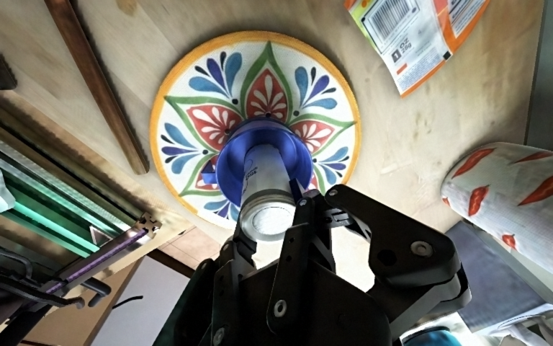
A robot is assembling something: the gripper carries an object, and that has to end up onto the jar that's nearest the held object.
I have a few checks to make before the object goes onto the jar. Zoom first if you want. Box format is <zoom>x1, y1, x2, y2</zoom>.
<zoom>200, 140, 330, 270</zoom>
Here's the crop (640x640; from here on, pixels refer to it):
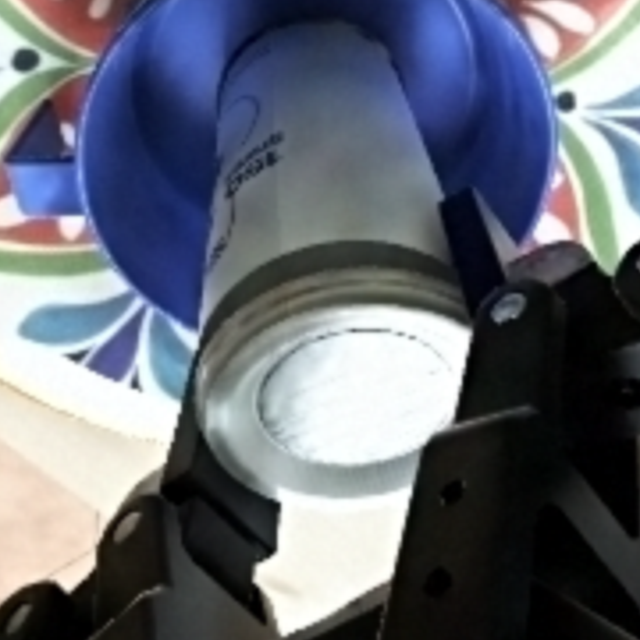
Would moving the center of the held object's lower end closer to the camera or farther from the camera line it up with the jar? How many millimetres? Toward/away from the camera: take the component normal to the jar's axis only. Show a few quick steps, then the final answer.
Leading end at [357, 388], jar at [349, 366]
Gap along the axis ≈ 5.6 mm
Pushed straight on, it lands at [353, 363]
Its miss has a component of 1.6 px closer to the camera
Scale that way ≈ 4.64 px/mm
Offset = 1.6 / 4.64 = 0.3 mm
So: Farther, 0.3 mm
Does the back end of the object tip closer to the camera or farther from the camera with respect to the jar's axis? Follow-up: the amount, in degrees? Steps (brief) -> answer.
Leading end at [357, 388]
10 mm back along its center line: [363, 439]
If it were straight, that would be at [363, 435]
The difference has a component of 4.4 px farther from the camera
At about 4.86 px/mm, that's 4.4 / 4.86 = 0.9 mm
Its back end leans asin(0.9 / 10) = 5° that way, so its leading end points closer to the camera
So: Farther, 5 deg
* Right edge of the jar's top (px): [498, 344]
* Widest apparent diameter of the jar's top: 302 px
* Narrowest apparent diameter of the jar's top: 228 px
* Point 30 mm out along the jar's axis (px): [369, 519]
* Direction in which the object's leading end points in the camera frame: [-0.11, -0.55, 0.83]
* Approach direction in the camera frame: [-0.12, -0.47, 0.88]
